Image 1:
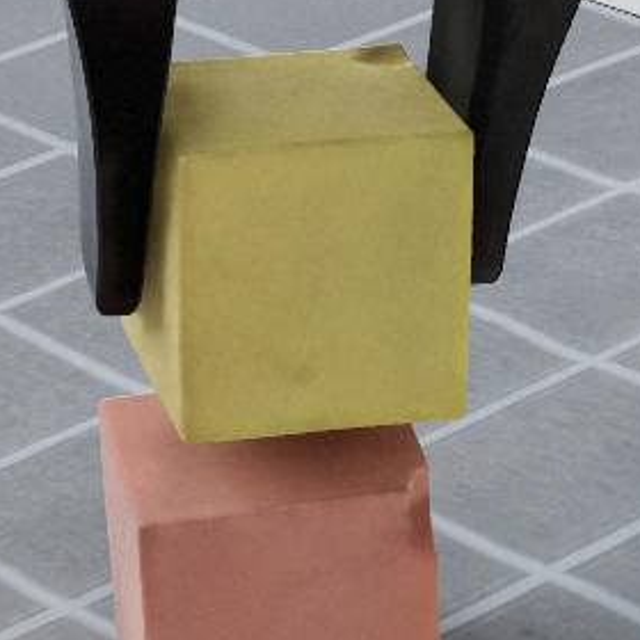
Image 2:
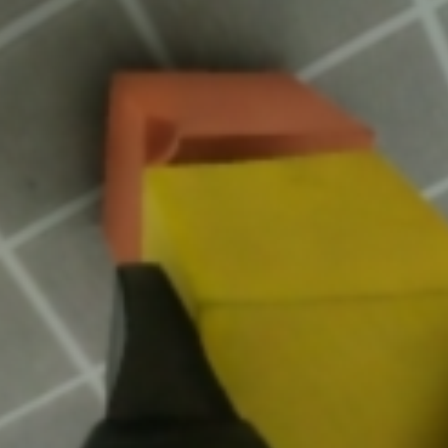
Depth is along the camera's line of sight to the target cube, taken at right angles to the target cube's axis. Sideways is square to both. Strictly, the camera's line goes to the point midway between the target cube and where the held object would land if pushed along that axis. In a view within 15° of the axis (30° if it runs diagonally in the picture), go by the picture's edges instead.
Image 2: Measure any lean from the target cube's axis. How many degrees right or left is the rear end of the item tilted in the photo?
5° left.
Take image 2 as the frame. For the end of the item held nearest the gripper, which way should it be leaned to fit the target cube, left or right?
right
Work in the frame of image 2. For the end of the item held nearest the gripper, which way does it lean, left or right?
left
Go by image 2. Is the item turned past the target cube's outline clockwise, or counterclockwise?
counterclockwise
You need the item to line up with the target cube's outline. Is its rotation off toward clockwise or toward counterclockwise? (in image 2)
It's off toward counterclockwise.
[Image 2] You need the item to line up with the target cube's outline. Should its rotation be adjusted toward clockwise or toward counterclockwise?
It should be adjusted toward clockwise.
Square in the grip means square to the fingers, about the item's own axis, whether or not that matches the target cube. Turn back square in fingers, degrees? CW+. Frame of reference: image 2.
+6°
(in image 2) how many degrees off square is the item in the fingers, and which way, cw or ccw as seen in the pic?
6° ccw
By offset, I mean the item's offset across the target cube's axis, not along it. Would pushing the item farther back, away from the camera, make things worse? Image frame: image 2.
No
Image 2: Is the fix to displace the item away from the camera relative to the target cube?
Yes
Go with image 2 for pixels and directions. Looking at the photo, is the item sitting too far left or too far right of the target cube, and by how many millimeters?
Too far left, 2.9 mm
